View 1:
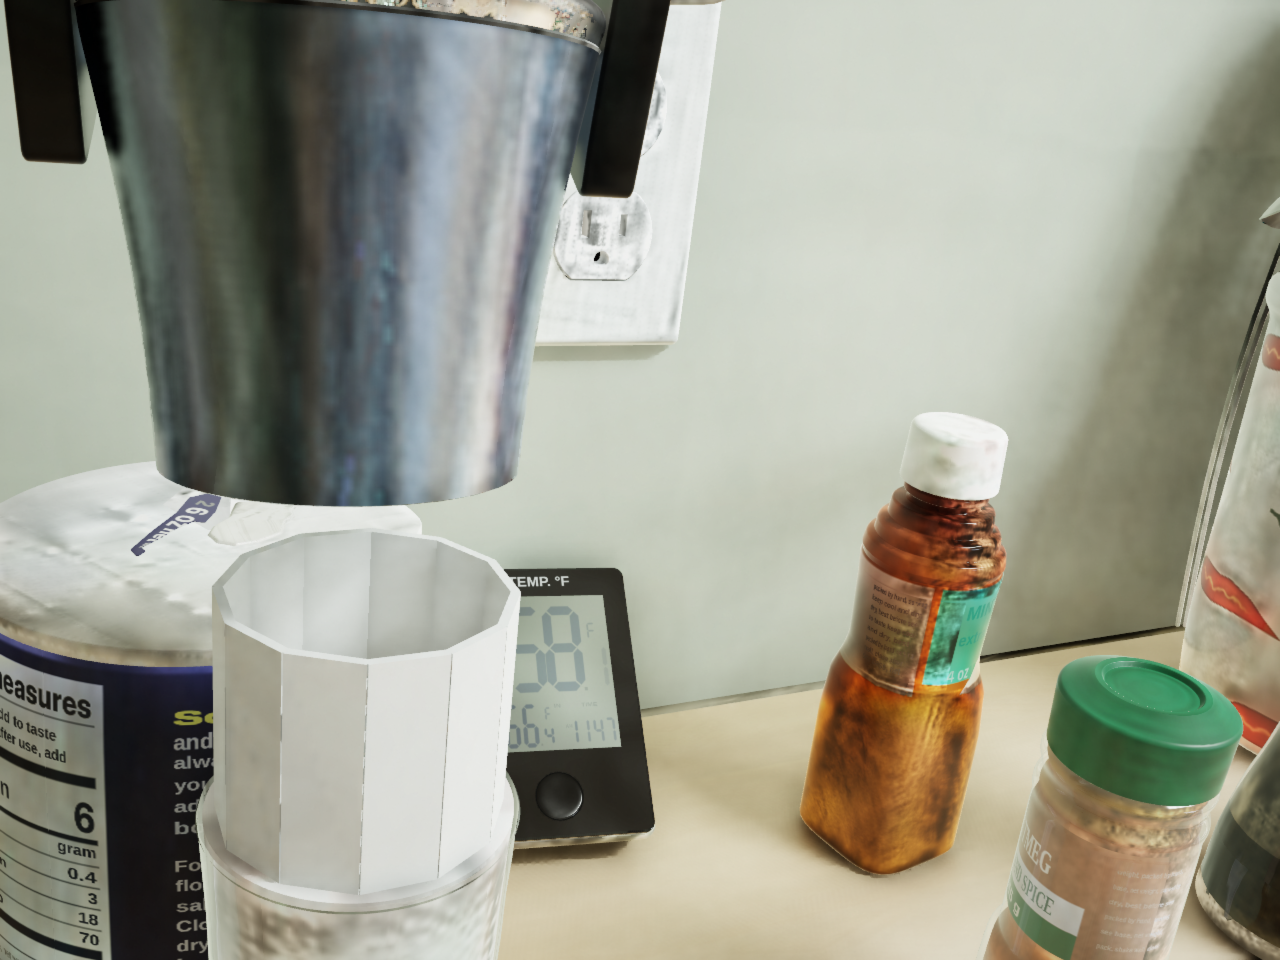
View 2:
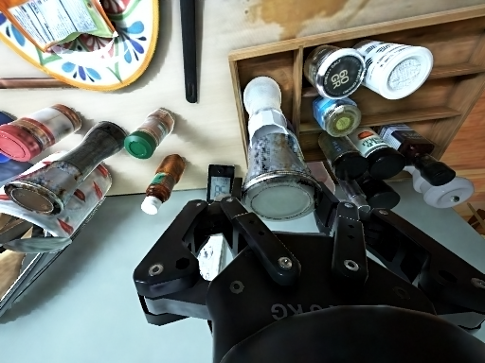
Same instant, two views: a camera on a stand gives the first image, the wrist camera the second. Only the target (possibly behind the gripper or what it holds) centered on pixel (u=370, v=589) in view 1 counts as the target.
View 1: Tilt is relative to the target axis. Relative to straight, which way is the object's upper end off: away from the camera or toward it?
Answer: Its upper end is off away from the camera.
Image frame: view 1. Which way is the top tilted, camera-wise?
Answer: Away from the camera.
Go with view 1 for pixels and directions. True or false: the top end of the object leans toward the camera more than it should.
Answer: False
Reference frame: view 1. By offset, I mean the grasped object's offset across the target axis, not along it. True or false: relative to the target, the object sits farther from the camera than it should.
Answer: True
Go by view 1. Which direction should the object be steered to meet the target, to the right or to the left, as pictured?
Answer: It should be steered to the right.
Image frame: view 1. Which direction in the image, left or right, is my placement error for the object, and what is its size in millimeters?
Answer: Left, 4.2 mm
